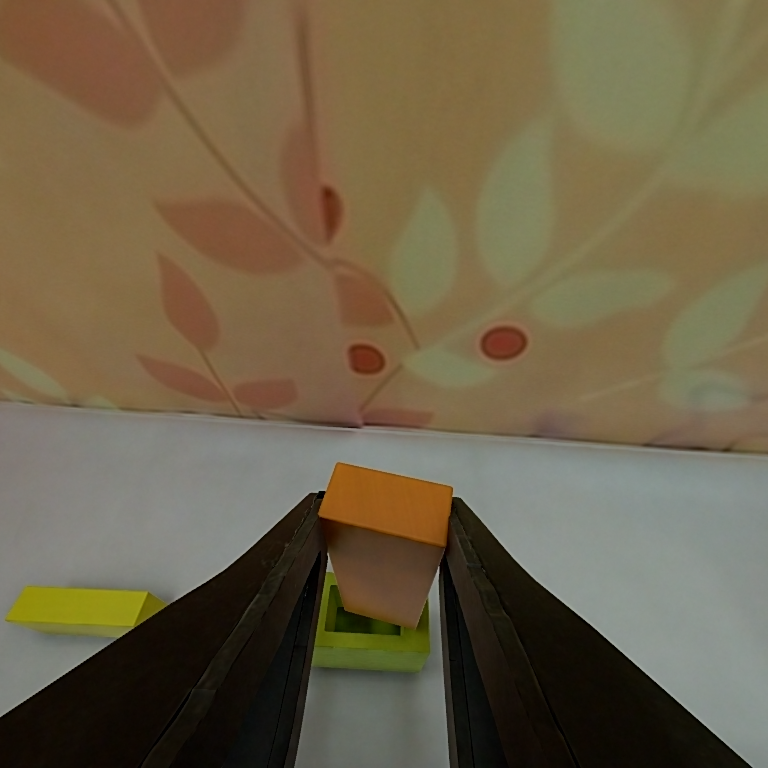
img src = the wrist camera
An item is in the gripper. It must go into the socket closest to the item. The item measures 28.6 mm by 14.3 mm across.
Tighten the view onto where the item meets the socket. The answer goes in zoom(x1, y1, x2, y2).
zoom(260, 430, 520, 690)
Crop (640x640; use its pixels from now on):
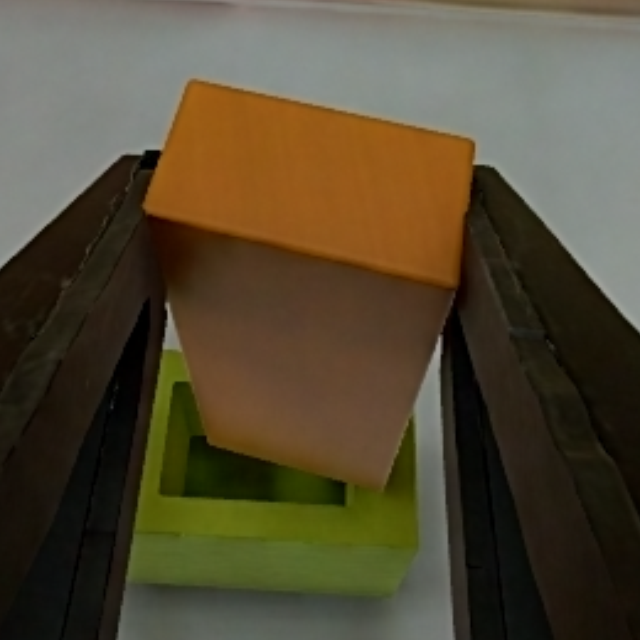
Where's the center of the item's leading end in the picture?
[304, 419]
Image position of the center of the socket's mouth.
[259, 441]
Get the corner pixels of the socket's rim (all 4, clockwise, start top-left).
[173, 381], [354, 390], [354, 506], [157, 495]
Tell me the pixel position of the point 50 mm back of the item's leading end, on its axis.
[307, 315]
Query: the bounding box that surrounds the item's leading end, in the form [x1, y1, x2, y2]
[206, 351, 398, 493]
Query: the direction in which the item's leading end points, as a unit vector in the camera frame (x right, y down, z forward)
[-0.01, 0.68, 0.73]
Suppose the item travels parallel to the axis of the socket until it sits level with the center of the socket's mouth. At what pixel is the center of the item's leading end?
[304, 423]
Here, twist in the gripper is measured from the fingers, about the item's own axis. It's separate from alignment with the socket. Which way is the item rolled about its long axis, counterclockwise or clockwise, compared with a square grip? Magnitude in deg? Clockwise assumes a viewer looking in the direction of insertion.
clockwise, 10 degrees
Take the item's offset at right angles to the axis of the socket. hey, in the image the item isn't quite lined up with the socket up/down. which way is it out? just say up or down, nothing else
up
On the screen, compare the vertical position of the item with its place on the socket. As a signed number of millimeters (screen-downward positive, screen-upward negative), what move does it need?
+2.6 mm
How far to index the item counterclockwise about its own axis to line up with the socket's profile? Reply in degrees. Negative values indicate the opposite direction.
+11
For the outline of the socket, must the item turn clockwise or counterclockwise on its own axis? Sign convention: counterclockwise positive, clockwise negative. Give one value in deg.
+11
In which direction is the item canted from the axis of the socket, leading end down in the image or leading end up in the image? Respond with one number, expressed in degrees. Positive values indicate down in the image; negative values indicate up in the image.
-1
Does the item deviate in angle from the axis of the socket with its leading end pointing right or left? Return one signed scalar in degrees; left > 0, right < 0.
0
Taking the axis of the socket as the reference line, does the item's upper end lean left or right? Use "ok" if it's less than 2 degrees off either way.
ok
